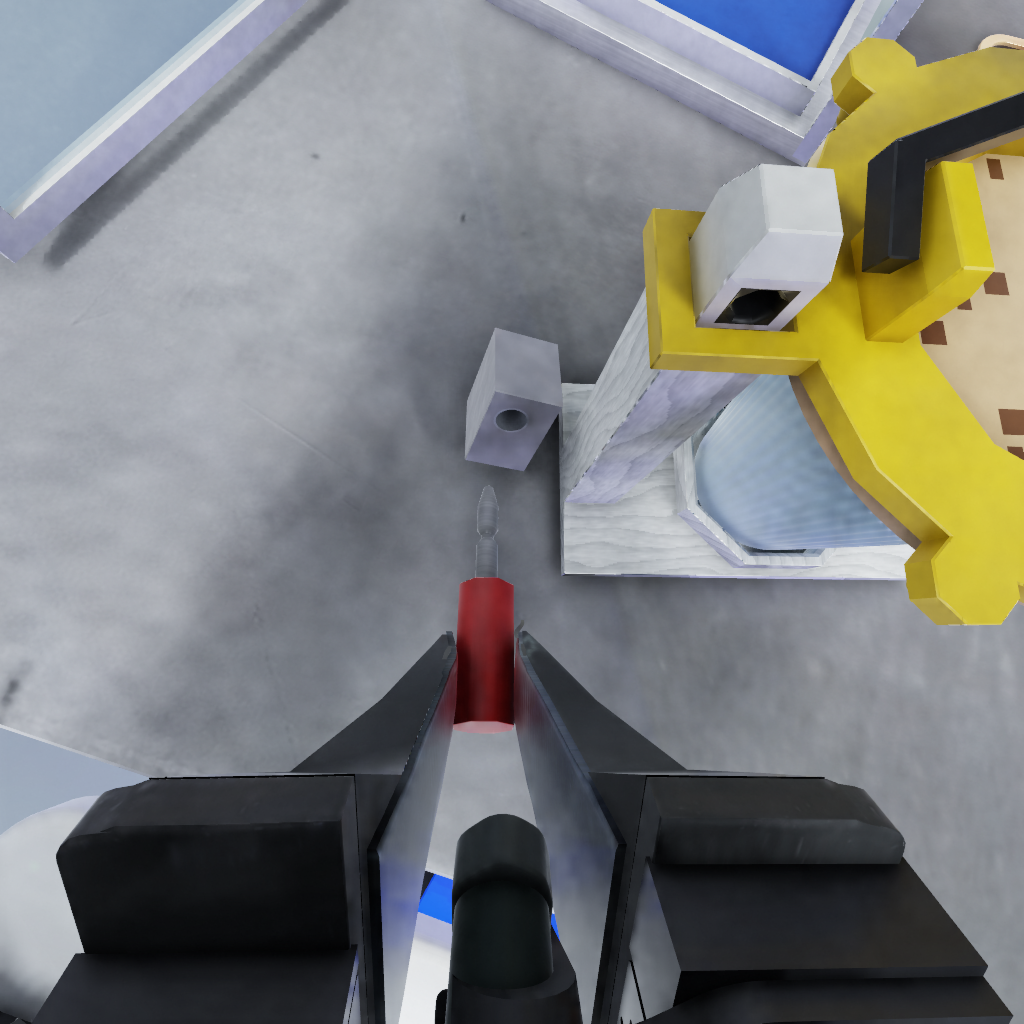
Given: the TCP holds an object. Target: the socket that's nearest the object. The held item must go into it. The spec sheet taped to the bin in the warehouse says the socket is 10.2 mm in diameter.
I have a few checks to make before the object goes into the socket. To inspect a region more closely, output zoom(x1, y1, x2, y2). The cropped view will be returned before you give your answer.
zoom(380, 340, 610, 570)
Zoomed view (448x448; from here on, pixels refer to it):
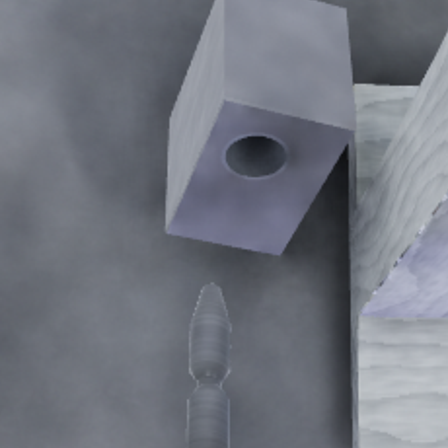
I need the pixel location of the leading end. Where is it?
(211, 287)
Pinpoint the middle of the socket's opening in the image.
(255, 156)
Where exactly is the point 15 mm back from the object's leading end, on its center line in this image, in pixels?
(209, 373)
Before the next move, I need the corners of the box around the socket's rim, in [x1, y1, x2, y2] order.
[225, 135, 286, 177]
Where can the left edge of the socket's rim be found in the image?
(225, 157)
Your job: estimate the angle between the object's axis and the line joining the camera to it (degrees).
55
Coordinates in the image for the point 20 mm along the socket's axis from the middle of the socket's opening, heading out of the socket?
(257, 253)
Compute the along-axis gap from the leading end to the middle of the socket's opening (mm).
27.5
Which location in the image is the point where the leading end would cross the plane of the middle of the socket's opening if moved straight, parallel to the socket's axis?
(212, 151)
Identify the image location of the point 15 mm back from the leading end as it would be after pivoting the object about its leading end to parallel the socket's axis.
(210, 373)
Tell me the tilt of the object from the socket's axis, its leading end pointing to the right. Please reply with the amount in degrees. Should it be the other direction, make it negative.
1
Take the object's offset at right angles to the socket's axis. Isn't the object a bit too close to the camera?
Yes
